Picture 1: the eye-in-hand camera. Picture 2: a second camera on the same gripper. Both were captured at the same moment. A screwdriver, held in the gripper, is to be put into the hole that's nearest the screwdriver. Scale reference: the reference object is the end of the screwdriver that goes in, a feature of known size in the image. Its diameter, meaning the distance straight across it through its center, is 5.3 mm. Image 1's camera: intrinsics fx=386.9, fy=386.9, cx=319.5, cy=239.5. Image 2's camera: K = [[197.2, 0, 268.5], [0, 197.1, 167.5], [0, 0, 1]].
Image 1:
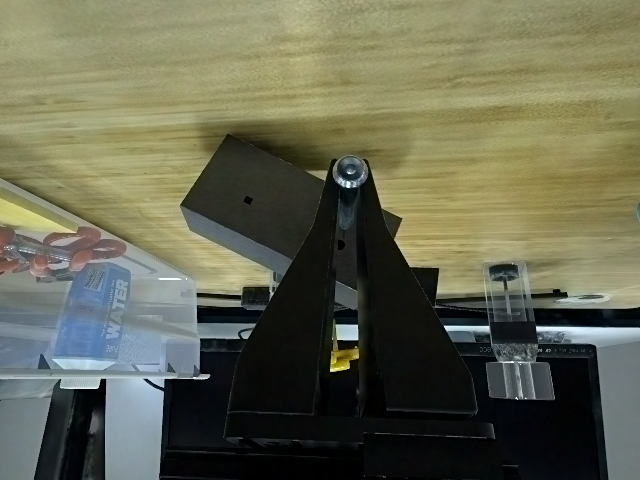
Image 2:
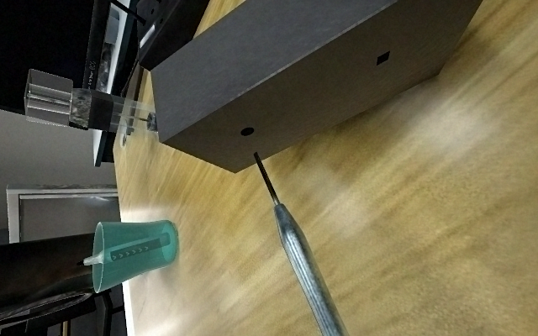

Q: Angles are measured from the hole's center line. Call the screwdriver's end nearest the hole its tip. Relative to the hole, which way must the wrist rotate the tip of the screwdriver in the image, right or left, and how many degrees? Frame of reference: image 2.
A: Right, 4 degrees

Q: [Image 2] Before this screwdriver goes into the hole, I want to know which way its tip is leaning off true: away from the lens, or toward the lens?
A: Away from the lens

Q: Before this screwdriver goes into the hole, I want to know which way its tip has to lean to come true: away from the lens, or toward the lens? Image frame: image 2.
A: Toward the lens

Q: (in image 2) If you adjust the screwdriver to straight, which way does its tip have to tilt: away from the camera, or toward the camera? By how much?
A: Toward the camera, 12 degrees
